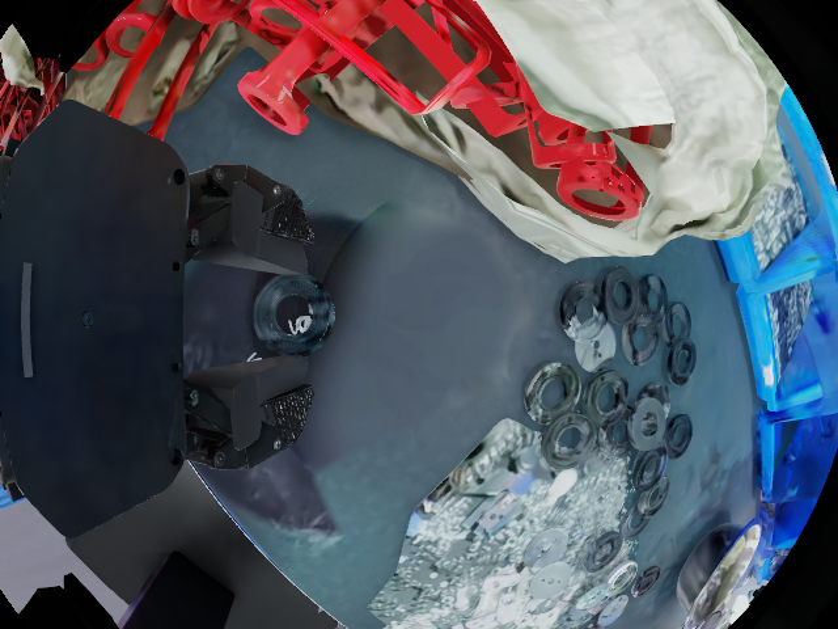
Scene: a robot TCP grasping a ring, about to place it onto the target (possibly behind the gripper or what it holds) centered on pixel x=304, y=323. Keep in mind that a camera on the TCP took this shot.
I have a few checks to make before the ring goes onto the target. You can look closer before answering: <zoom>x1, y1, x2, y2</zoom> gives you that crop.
<zoom>210, 250, 350, 390</zoom>
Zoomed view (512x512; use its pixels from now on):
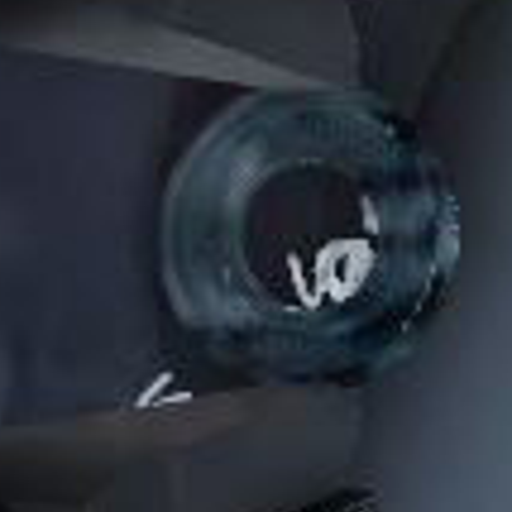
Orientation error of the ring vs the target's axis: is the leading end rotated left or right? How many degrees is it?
Can't tell exactly from this view: probably between 15° left and 16° right. I'd look again from closer, or from another side.
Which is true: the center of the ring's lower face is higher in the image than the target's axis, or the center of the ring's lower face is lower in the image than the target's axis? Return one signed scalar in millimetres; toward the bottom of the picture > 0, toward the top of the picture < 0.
-5
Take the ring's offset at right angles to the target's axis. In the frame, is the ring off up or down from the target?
up
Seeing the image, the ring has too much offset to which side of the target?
The left
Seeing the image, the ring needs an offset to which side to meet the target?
The right
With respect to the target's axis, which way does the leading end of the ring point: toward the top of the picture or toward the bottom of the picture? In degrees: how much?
Hard to tell from this view: probably between 26° up and 3° down. A closer look or another angle would help.
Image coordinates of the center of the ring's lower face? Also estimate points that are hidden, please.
[311, 236]
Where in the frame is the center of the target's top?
[345, 267]
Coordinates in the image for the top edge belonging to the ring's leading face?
[314, 85]
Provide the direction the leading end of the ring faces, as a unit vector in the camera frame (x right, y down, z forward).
[-0.13, 0.02, 0.99]
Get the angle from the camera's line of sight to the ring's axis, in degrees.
13
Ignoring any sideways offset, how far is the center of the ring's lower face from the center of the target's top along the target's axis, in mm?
Hard to tell from nearly end-on: roughly 0 to 16 mm. A side view would settle it.
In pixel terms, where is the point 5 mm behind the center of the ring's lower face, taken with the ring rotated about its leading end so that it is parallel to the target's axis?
[306, 235]
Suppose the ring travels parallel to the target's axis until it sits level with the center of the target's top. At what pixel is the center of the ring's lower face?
[314, 237]
